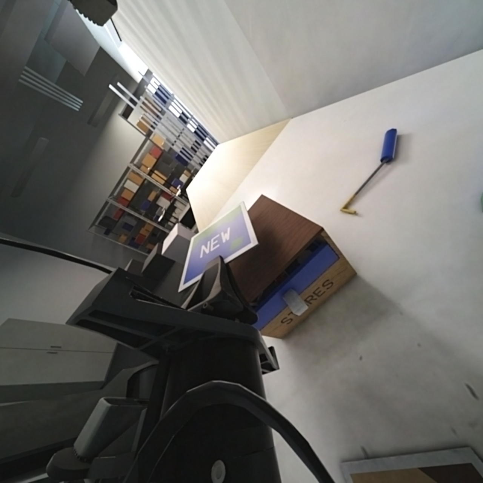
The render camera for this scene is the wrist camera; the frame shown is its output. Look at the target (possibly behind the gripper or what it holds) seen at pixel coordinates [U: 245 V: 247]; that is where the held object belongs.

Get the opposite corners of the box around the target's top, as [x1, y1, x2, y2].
[206, 193, 323, 328]

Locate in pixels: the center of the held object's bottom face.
(216, 241)

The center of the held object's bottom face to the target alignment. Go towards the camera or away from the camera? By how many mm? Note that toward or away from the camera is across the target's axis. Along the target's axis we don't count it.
Can't tell exactly from this view: somewhere between 13.0 mm towards and 1.0 mm towards. I'd look again from closer, or from another side.

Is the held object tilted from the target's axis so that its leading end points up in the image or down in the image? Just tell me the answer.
Down

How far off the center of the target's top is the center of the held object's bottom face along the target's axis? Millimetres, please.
44.7 mm

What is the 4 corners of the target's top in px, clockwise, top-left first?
(262, 193), (323, 227), (221, 328), (206, 258)

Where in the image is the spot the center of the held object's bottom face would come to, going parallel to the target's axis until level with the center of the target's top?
(238, 254)

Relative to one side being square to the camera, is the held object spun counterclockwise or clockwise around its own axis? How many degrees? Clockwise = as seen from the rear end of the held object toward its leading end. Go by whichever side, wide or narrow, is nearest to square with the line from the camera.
26° clockwise

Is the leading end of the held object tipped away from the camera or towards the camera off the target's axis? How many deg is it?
1° away

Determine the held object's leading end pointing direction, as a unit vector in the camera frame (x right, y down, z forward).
[0.57, 0.62, 0.55]

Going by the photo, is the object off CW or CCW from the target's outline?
It's off 12° CW.

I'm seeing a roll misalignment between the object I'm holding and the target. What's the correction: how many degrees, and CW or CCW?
12° CCW

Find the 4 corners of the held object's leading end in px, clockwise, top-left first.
(193, 238), (244, 202), (259, 245), (179, 293)

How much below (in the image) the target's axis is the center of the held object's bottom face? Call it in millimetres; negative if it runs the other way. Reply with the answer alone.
14.5

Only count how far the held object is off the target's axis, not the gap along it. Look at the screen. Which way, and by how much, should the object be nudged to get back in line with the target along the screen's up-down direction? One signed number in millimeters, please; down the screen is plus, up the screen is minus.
-14.5 mm
